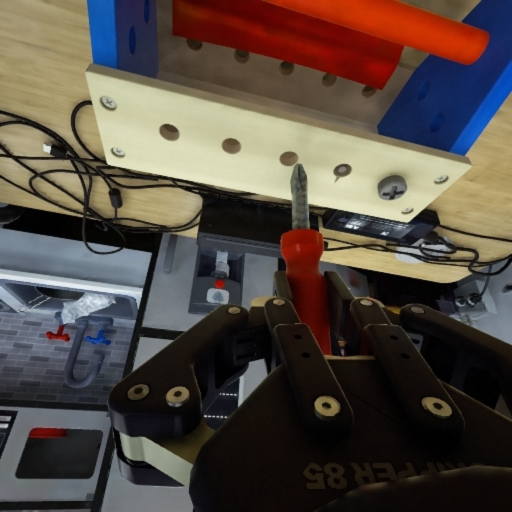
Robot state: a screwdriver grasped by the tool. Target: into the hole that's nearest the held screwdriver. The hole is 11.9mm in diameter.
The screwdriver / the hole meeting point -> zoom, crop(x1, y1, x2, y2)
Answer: crop(240, 100, 350, 210)
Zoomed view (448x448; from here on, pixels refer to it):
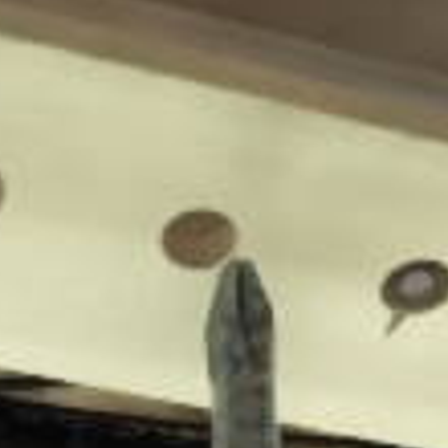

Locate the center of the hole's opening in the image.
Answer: x=199, y=240

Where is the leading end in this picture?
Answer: x=237, y=264

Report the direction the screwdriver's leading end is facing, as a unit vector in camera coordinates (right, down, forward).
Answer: [0.02, -0.93, 0.36]

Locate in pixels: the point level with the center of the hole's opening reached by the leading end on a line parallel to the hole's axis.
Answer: x=235, y=213

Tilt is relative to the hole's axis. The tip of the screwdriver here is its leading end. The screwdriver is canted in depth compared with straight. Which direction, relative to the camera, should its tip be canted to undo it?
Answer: Away from the camera

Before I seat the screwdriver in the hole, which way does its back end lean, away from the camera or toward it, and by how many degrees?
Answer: Away from the camera, by 9 degrees.

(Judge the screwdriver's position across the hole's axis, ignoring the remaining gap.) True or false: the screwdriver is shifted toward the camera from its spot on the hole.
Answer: True

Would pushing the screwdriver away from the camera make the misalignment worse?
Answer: No

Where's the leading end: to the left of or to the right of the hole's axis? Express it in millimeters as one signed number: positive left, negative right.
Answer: -6.1

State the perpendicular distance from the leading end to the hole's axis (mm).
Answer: 8.1
